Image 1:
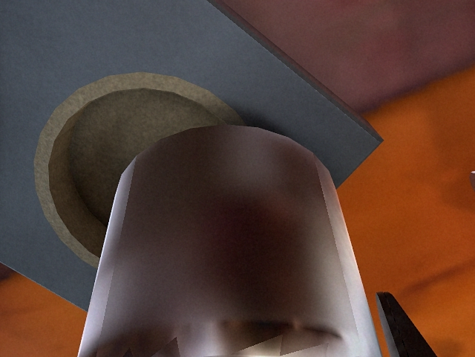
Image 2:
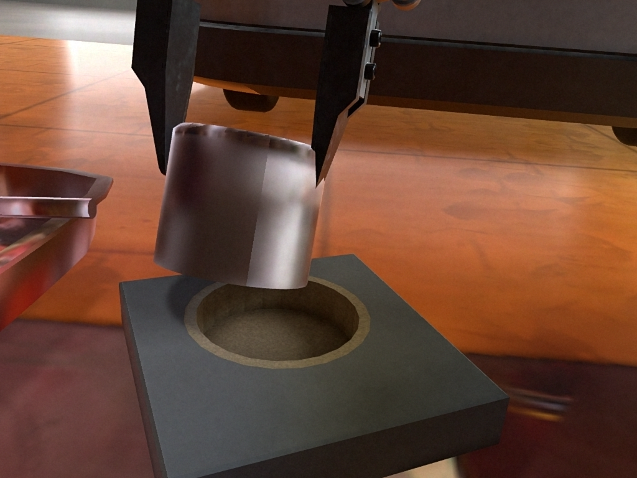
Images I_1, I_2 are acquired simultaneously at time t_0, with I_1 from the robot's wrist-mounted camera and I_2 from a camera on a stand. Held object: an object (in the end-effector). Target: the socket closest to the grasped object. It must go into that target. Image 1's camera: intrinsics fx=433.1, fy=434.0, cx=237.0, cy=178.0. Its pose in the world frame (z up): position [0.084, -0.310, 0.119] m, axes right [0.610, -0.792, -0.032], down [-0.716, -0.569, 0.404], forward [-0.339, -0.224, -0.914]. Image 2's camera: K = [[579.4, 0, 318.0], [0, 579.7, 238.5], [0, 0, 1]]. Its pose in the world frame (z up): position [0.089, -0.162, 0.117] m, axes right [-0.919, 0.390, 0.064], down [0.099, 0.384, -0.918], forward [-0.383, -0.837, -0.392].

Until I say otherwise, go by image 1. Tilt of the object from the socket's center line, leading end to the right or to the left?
Left

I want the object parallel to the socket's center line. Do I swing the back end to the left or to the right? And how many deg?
Left, 9°

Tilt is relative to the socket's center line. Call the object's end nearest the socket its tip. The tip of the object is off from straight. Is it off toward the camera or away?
toward

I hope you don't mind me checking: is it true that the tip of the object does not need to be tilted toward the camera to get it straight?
Yes
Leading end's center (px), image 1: (226, 212)
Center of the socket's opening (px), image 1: (152, 191)
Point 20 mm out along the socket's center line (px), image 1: (132, 230)
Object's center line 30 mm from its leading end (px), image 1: (228, 329)
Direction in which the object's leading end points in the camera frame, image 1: [-0.03, -0.69, 0.72]
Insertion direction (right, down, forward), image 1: [0.03, -0.40, 0.91]
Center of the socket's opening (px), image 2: (278, 313)
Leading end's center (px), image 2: (231, 271)
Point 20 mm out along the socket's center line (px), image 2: (280, 259)
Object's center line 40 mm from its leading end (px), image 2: (251, 156)
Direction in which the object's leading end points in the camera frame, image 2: [-0.18, 0.98, 0.07]
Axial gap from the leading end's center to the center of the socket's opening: 9.3 mm
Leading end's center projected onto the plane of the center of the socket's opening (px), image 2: (231, 294)
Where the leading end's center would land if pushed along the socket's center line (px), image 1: (228, 195)

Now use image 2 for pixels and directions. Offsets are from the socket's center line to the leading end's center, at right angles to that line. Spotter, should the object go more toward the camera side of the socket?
Yes

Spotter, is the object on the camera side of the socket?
No

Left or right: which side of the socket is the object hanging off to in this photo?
left

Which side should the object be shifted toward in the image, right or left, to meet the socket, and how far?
Right, 16.1 mm

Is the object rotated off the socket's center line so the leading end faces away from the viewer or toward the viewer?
Toward

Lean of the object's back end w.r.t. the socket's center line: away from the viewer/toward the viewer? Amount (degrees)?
Away, 18°
